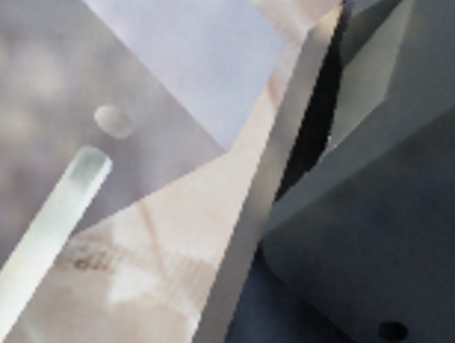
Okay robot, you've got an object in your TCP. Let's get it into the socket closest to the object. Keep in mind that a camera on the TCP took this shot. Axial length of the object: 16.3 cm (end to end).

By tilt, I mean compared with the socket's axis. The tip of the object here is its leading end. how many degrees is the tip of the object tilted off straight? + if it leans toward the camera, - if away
+6°
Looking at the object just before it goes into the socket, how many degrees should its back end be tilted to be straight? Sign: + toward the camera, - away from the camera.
+6°
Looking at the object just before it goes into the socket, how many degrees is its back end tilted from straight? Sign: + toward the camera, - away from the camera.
-6°
